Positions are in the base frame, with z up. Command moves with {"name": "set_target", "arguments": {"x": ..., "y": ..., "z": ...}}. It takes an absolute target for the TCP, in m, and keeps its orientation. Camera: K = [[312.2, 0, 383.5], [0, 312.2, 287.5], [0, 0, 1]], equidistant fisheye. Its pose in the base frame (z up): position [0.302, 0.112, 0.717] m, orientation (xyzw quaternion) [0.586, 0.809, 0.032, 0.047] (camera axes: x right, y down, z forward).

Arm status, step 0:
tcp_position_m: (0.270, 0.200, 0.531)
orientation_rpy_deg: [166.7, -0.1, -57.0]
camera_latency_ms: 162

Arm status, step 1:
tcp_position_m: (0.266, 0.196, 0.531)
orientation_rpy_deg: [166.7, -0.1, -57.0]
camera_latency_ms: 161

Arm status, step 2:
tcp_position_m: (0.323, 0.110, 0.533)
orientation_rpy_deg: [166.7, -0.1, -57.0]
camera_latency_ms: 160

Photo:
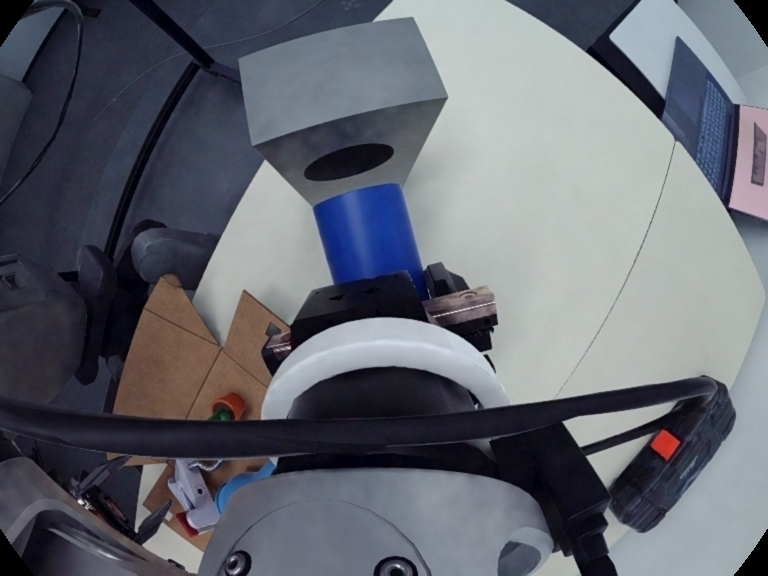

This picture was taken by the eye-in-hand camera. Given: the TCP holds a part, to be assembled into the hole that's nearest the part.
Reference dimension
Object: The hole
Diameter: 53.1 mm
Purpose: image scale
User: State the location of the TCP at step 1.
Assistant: (0.266, 0.196, 0.531)
